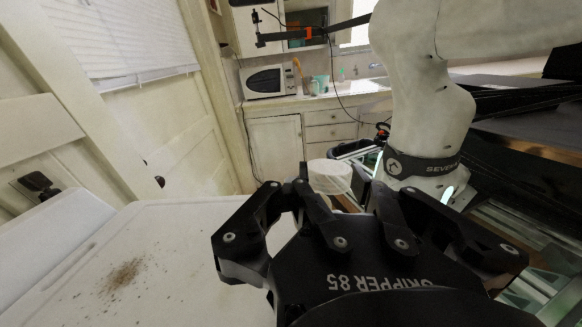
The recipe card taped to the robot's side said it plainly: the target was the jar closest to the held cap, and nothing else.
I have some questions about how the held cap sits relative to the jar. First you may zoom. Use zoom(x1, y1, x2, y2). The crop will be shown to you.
zoom(250, 120, 370, 240)
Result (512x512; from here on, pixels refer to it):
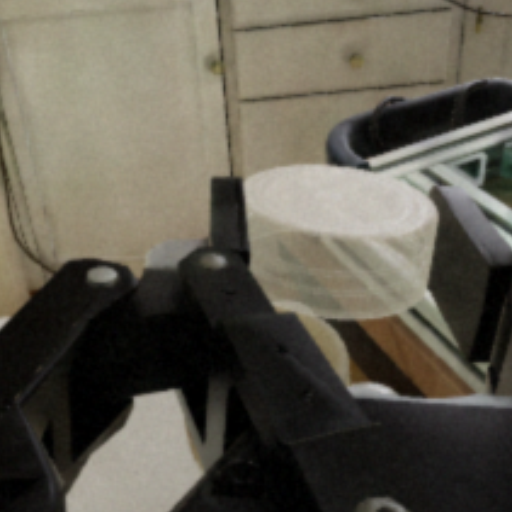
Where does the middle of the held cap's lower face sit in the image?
(326, 269)
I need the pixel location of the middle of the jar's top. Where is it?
(265, 357)
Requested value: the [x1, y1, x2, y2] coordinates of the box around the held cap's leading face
[232, 229, 426, 320]
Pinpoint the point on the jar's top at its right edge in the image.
(349, 355)
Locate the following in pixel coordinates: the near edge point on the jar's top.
(266, 423)
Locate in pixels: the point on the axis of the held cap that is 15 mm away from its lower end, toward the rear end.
(334, 209)
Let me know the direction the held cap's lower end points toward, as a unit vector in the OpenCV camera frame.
[-0.03, 0.93, 0.36]
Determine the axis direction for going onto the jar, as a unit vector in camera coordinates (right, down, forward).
[0.13, 0.84, 0.52]
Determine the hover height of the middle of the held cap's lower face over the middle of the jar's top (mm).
22.3 mm
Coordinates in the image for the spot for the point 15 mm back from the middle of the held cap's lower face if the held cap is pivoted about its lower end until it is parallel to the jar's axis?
(325, 215)
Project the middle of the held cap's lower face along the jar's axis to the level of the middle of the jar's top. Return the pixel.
(328, 339)
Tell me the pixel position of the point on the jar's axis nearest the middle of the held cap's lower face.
(259, 286)
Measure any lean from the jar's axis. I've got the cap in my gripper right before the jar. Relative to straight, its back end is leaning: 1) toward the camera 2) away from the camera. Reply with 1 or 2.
2
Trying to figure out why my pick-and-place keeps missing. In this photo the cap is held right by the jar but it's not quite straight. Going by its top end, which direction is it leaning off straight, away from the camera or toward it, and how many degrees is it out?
Away from the camera, 11°
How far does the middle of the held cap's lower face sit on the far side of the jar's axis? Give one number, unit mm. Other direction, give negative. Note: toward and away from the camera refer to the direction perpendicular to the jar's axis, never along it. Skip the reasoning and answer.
+5.5
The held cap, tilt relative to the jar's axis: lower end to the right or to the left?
Left
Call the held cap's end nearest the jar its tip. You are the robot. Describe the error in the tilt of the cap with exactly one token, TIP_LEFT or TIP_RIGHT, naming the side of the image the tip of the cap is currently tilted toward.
TIP_LEFT
